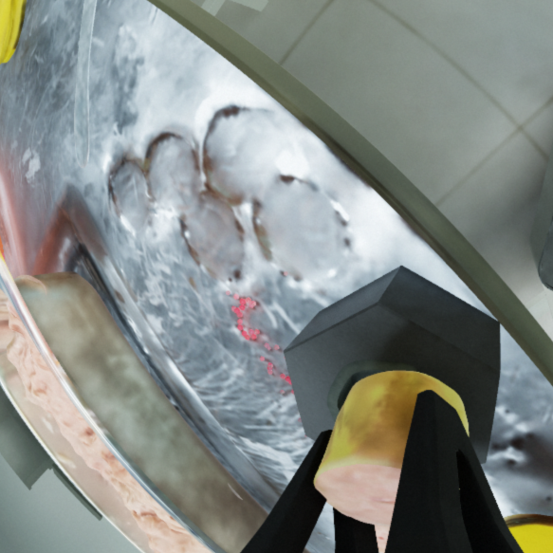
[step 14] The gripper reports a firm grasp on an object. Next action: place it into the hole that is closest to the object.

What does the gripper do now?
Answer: Swing the object's back end 8 degrees left and 6 degrees closer to the camera, pivoting on its leading end. Move the object 5.0 mm left and 20.1 mm farther from the camera. Then slide it straight in.
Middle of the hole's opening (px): [386, 412]
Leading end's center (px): [405, 406]
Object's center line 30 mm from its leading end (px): [389, 495]
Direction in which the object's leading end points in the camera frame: [0.20, -0.57, 0.80]
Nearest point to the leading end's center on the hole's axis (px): [375, 441]
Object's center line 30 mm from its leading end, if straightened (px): [376, 485]
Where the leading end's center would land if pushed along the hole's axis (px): [415, 377]
